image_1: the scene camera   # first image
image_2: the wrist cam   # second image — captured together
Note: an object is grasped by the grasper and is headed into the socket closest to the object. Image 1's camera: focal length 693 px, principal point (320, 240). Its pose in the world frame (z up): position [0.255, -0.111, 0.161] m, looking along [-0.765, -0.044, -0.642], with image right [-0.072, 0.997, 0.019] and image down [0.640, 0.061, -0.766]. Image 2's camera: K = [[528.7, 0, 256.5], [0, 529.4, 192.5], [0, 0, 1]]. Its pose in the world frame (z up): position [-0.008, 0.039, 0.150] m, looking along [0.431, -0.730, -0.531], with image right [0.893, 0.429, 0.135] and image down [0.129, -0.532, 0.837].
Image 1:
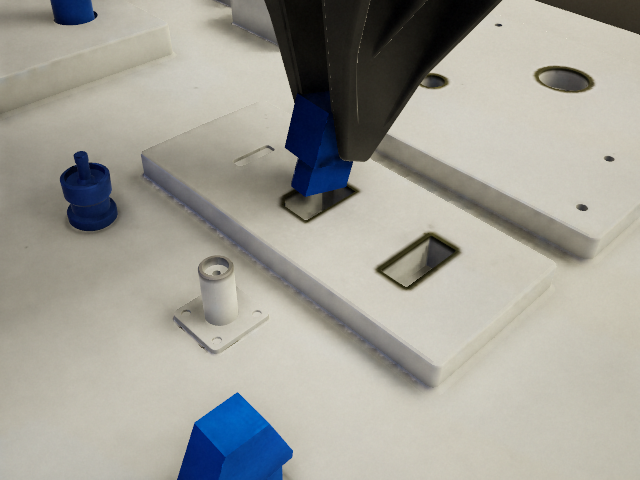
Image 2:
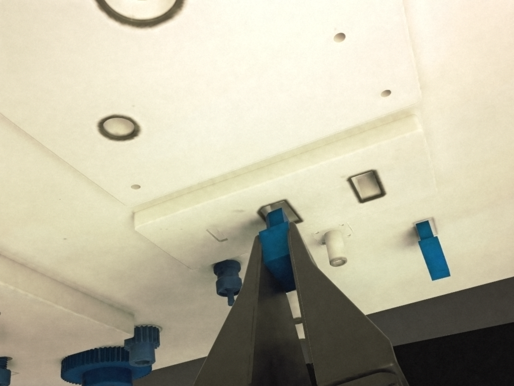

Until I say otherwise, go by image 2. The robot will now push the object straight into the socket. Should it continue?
Not yet. Tilt the object's back end 15.4° away from the viewer, pivoting on its leading end. Then slide it straight in.
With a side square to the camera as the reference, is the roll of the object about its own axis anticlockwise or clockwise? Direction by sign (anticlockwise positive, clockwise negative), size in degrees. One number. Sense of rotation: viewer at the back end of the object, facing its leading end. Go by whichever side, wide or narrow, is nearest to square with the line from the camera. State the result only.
15.3
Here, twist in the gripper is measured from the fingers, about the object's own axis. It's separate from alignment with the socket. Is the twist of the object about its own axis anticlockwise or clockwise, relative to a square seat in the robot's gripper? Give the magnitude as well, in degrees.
1.6° clockwise
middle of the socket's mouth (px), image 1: (317, 196)
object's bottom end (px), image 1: (316, 185)
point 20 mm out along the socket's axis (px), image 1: (318, 135)
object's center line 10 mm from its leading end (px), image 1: (325, 153)
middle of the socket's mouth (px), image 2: (279, 215)
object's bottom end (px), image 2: (280, 223)
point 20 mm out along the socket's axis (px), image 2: (287, 259)
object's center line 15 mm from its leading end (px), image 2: (284, 251)
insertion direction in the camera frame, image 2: [-0.13, -0.84, 0.53]
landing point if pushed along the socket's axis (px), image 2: (278, 215)
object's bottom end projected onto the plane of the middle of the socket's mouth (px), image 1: (316, 195)
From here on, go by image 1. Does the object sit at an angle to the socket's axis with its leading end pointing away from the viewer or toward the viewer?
toward
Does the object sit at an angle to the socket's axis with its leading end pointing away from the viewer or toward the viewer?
toward
